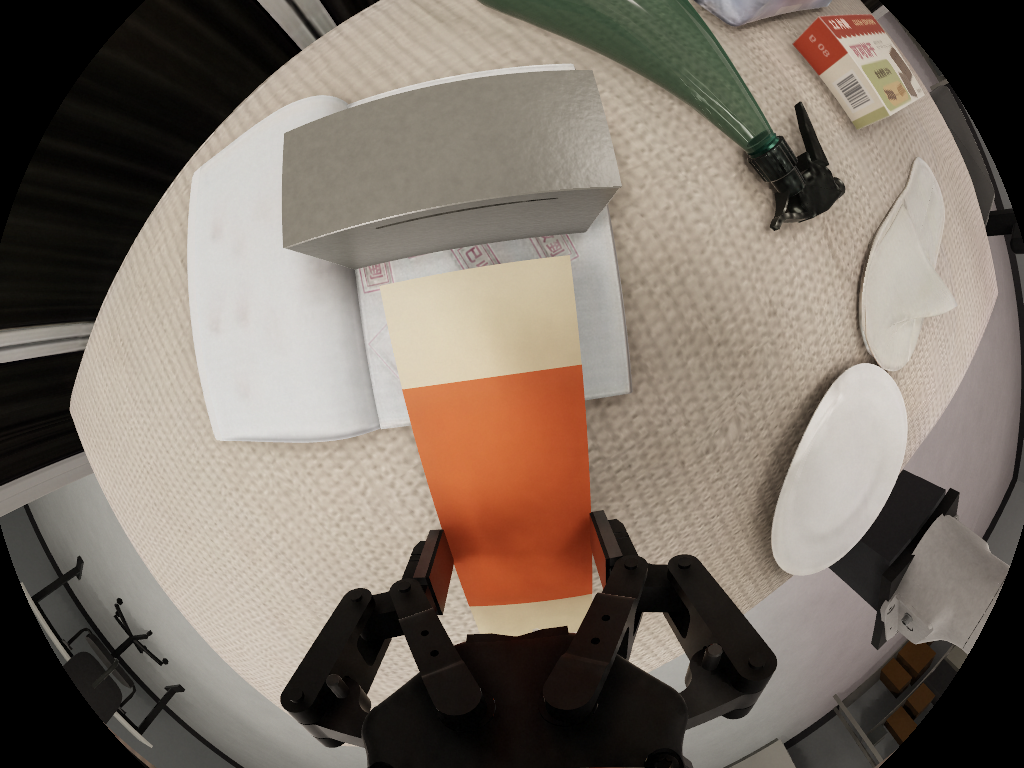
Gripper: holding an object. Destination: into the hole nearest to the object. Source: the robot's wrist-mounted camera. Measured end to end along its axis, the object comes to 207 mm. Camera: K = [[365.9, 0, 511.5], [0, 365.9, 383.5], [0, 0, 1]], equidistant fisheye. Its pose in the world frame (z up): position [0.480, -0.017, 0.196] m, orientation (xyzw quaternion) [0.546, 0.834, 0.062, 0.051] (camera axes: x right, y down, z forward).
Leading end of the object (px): x=471, y=268
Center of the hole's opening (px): x=464, y=209
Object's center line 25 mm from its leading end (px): x=483, y=338
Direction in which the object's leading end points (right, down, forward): [-0.14, -0.94, -0.32]
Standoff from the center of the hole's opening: 23.4 mm
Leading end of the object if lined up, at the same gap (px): x=472, y=270
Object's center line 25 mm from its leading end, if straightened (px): x=481, y=339
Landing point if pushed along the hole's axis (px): x=463, y=205

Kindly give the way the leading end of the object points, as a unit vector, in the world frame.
[-0.84, -0.52, 0.17]

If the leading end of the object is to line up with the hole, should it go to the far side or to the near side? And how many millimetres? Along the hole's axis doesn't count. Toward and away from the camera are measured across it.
5.4 mm to the far side

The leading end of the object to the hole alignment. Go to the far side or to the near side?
Far side

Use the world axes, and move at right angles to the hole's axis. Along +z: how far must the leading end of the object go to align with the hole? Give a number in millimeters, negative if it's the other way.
-5.4

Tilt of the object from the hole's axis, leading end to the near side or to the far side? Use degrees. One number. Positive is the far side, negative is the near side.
-10

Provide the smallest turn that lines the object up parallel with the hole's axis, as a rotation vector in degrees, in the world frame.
[5, -8, 0]

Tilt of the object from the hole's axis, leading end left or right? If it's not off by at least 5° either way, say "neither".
neither
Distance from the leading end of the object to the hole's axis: 5.4 mm
